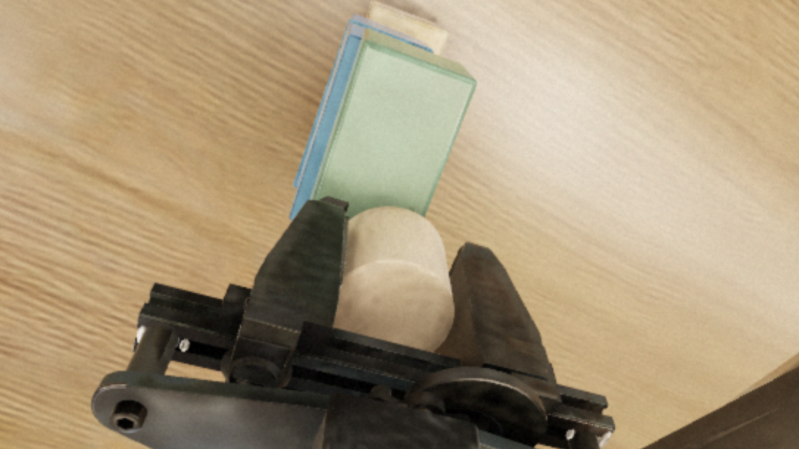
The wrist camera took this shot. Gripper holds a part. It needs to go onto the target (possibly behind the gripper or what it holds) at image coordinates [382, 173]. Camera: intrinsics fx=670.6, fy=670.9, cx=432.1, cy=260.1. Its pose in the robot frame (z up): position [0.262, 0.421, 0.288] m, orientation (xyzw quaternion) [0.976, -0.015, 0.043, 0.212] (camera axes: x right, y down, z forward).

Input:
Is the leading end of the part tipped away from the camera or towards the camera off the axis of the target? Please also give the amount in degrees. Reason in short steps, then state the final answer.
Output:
If it were straight, the part would be seen about 24° from end-on
It's seen about 27° from end-on
Its rear end leans 27 - 24 = 3° away from the camera, so its leading end points towards the camera
So: towards, 3°
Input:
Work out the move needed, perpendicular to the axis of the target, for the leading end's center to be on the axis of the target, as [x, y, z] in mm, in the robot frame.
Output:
[-0.7, 22.8, 0.0]
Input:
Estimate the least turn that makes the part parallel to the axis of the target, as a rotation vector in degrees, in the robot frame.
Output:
[-3, 1, 0]
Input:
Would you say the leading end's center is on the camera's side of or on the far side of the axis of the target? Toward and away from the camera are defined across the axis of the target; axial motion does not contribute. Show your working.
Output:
Leading end at [388, 256], target at [382, 173]
Gap along the axis ≈ 1.8 mm
Pushed straight on, it lands at [388, 253]
Its miss has a component of 80.2 px away from the camera
Scale that way ≈ 3.51 px/mm
Offset = 80.2 / 3.51 = 22.8 mm
So: far side
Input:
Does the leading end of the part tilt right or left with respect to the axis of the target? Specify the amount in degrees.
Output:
right, 1°
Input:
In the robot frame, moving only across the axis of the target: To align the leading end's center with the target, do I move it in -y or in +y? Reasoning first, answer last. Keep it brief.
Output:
Move right ≈ 0.0 mm, along [1.00, 0.03, 0.00]
Move away from the camera ≈ -22.9 mm, along [0.03, -1.00, 0.00]
y: 0.0 × 0.03 + -22.9 × -1.0 = 22.9 mm
So: +y
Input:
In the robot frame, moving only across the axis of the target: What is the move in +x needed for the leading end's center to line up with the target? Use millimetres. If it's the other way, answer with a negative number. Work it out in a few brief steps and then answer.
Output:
Move right ≈ 0.0 mm, along [1.00, 0.03, 0.00]
Move away from the camera ≈ -22.9 mm, along [0.03, -1.00, 0.00]
x: 0.0 × 1.0 + -22.9 × 0.03 = -0.7 mm
So: -0.7
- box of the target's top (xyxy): [293, 37, 479, 288]
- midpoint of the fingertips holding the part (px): [392, 258]
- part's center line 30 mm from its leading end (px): [391, 315]
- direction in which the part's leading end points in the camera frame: [-0.08, -0.46, 0.88]
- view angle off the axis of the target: 17°
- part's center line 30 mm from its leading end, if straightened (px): [393, 308]
